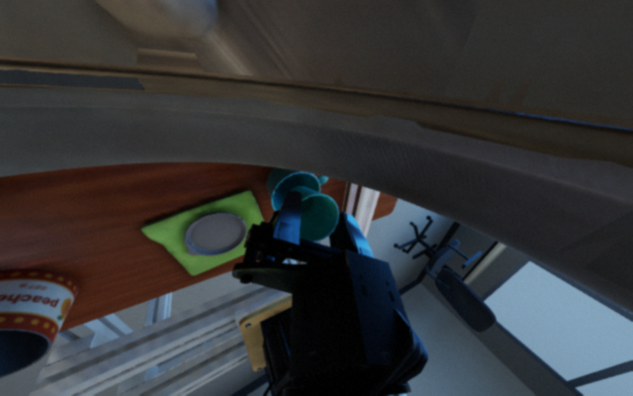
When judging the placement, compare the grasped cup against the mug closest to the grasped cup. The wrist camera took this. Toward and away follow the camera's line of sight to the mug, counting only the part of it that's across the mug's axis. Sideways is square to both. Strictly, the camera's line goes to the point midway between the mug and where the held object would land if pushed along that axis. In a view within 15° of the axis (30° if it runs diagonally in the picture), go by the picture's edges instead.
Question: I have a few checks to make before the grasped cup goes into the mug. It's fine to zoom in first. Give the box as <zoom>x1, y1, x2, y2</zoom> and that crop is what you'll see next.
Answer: <zoom>250, 140, 370, 260</zoom>
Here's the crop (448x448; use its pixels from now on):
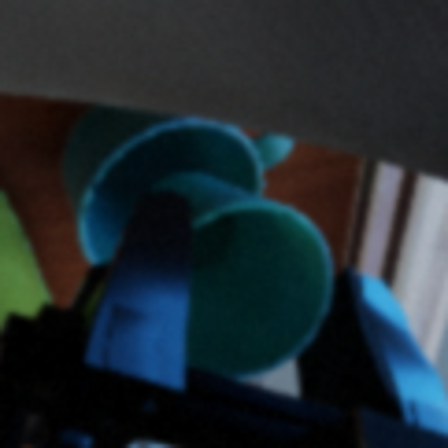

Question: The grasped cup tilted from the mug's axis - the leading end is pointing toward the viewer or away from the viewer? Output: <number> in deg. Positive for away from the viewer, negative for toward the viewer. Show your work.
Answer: Leading end at (186, 222)
50 mm back along its center line: (240, 289)
If it were straight, that would be at (275, 336)
The difference has a component of 47.2 px toward the viewer
At about 2.75 px/mm, that's 47.2 / 2.75 = 17.2 mm
Its back end leans asin(17.2 / 50) = 20° that way, so its leading end points away from the viewer
So: 20
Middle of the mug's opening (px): (177, 210)
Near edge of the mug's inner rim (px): (128, 149)
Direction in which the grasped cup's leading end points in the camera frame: [-0.32, -0.28, 0.90]
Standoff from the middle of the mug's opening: 6.8 mm
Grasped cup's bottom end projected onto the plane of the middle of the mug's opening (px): (176, 210)
